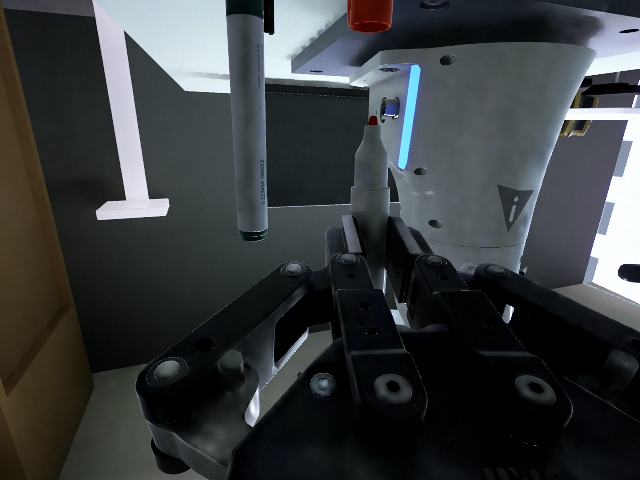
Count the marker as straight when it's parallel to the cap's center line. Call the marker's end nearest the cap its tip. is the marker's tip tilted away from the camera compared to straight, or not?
yes
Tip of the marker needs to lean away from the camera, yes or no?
No
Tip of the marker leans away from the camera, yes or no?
Yes
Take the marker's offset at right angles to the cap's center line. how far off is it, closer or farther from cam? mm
closer, 5 mm
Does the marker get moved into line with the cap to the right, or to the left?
left
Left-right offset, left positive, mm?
-3 mm
